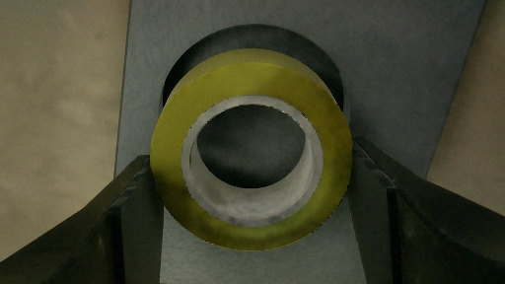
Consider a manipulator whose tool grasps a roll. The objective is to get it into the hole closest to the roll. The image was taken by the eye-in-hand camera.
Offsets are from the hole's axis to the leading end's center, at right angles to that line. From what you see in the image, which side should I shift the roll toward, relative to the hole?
The right
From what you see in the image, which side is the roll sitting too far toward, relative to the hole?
The left
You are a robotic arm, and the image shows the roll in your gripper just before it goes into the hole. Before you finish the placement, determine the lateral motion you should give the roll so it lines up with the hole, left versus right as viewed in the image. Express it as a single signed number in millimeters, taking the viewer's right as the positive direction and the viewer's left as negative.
+1.3 mm
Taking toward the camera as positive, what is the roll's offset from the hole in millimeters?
-2.3 mm
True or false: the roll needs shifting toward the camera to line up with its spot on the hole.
True
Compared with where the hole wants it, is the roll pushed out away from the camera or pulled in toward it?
Pushed out
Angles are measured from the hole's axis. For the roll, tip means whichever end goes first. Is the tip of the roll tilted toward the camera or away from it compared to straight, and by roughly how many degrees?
Away from the camera, 4°
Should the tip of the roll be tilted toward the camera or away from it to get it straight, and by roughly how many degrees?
Toward the camera, 4°
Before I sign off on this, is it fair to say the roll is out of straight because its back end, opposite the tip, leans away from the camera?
No
